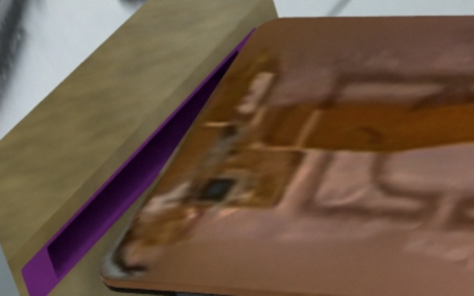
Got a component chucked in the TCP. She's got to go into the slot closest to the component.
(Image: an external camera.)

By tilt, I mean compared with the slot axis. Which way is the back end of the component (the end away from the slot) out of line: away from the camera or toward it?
Toward it

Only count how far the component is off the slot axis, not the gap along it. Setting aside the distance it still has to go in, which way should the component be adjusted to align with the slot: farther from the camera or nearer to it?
Farther

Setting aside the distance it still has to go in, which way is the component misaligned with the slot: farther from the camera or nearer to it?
Nearer

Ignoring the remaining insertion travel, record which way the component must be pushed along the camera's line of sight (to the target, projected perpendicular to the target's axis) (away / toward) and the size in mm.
Away, 2.0 mm

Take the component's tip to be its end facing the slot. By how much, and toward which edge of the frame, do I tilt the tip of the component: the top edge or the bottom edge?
3° toward the bottom edge

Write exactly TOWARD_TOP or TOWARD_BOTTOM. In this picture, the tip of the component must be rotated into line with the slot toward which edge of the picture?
TOWARD_BOTTOM

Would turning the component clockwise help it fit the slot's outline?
Yes.

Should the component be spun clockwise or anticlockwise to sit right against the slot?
clockwise

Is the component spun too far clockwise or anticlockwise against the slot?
anticlockwise

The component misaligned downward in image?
No

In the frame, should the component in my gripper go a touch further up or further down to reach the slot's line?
down
